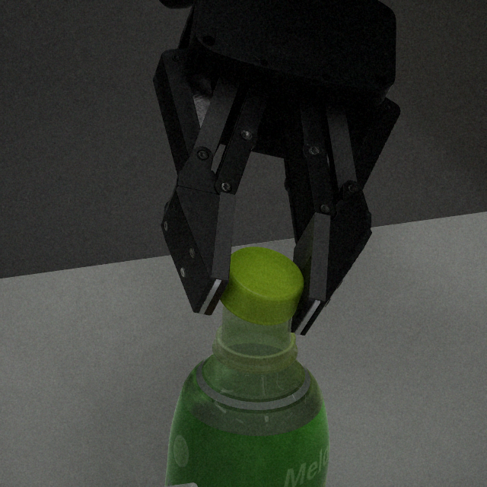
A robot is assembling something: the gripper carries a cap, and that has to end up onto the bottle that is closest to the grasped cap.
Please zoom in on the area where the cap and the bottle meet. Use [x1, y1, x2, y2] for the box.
[200, 240, 320, 360]
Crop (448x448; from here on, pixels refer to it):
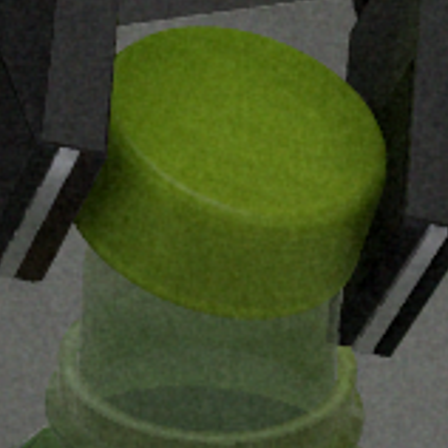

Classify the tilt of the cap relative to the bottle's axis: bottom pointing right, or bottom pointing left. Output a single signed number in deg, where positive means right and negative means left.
-13

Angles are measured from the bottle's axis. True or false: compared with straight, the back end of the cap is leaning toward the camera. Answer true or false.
true
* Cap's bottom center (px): [211, 212]
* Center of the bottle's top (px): [213, 269]
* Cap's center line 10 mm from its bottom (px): [239, 137]
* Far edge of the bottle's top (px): [217, 203]
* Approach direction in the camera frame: [-0.05, 0.88, 0.48]
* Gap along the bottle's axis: 6 mm
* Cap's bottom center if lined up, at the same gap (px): [217, 213]
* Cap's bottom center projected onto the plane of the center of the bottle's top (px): [207, 269]
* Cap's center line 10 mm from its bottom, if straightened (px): [217, 123]
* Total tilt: 16 deg
